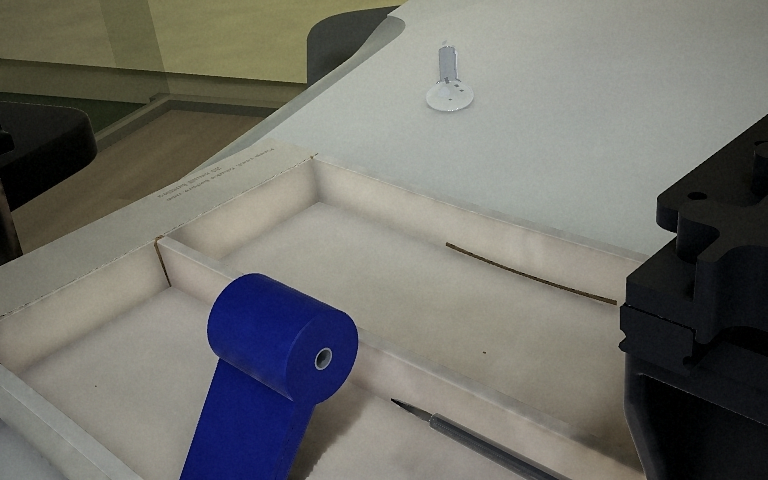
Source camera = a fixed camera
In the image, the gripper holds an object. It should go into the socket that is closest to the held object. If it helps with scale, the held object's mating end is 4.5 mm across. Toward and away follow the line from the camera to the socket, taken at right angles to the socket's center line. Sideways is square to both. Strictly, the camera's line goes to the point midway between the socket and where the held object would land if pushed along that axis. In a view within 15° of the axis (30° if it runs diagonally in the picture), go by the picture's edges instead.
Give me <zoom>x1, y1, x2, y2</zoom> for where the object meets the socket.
<zoom>300, 260, 510, 470</zoom>
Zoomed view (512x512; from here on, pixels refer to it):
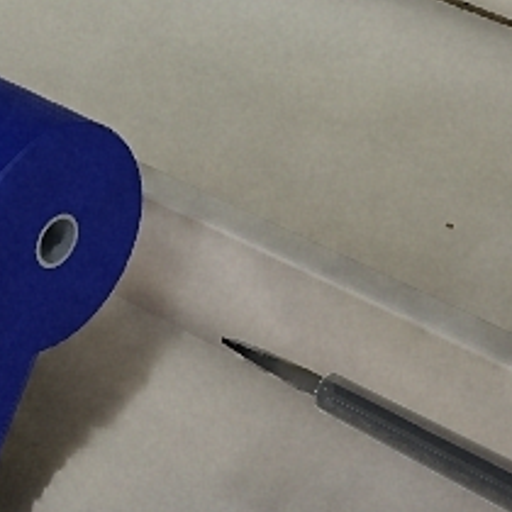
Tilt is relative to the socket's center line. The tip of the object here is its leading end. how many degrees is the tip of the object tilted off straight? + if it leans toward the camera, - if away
-4°
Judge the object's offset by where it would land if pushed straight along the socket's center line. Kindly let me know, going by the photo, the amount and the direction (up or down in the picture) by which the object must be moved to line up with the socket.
Up, 0.8 mm
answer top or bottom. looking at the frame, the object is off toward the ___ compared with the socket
bottom
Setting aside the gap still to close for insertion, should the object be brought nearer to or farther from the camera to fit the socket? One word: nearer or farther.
nearer
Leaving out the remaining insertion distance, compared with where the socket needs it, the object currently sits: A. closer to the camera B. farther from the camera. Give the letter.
B
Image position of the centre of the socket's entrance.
[57, 241]
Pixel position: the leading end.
[229, 340]
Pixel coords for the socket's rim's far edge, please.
[70, 247]
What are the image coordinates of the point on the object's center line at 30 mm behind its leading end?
[442, 451]
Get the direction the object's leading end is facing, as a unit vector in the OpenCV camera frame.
[-0.70, -0.24, 0.68]
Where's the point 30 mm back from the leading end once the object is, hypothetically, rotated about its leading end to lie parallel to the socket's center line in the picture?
[451, 458]
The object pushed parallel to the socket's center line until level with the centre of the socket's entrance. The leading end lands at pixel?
[101, 272]
